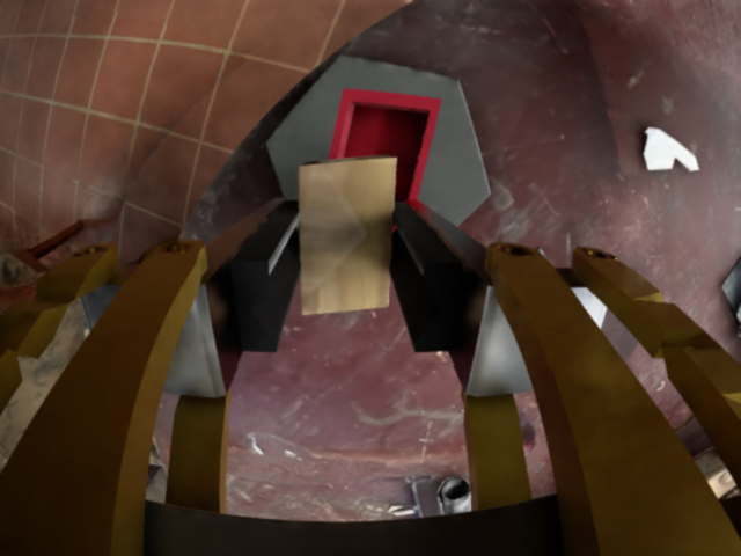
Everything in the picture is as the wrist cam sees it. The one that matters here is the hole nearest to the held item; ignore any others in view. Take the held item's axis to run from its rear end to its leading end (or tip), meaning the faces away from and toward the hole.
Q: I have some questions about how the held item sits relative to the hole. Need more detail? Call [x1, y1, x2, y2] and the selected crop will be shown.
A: [210, 10, 610, 410]
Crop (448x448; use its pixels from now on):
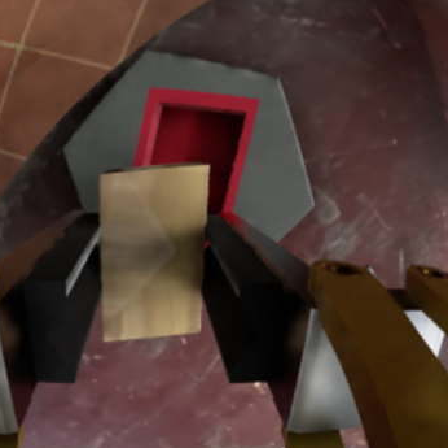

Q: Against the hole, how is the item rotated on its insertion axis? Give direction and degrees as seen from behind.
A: Anticlockwise 10°

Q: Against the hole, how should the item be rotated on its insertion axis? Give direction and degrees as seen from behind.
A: Clockwise 10°

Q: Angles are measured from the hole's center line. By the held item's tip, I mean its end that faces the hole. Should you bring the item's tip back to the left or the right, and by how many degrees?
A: The right, 10°

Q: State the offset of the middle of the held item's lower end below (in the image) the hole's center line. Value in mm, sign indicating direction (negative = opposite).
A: +21.0

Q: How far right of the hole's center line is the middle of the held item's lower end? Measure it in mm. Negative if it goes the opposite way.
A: -9.5

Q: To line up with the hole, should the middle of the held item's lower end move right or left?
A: Right

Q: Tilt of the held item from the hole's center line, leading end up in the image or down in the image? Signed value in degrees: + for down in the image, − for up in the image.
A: 0
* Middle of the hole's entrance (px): (186, 172)
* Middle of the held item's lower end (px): (152, 236)
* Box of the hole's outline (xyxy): [129, 102, 246, 241]
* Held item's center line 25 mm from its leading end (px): (152, 254)
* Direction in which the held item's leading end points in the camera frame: [-0.07, -0.36, 0.93]
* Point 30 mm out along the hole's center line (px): (177, 177)

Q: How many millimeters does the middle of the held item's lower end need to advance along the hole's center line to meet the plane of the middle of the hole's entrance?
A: Unclear when looking along the axis: probably 22 to 39 mm. A look from the side would help.
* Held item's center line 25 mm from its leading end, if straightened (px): (137, 254)
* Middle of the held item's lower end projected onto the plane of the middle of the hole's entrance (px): (163, 223)
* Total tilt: 10°
